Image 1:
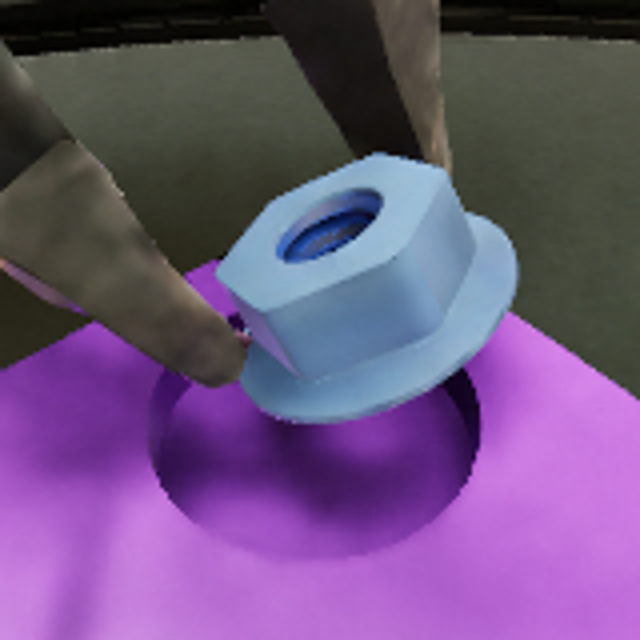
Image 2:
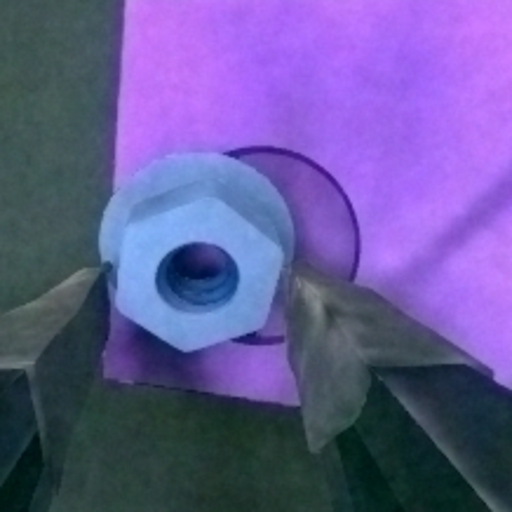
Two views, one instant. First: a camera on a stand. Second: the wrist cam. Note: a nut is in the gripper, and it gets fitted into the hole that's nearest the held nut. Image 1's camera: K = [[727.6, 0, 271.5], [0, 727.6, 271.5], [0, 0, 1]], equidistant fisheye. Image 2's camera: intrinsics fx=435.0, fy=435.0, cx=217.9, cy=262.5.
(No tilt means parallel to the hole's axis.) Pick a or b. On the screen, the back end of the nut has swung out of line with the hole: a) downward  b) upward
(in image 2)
a

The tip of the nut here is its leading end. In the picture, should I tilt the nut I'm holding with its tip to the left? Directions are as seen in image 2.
No

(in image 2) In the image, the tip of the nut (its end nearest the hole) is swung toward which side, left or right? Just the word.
left

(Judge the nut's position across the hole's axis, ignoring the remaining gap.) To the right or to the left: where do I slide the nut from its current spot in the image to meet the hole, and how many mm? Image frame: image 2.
To the right, 9.6 mm

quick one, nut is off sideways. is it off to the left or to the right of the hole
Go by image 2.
to the left

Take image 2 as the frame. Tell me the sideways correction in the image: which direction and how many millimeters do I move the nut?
Right, 9.6 mm
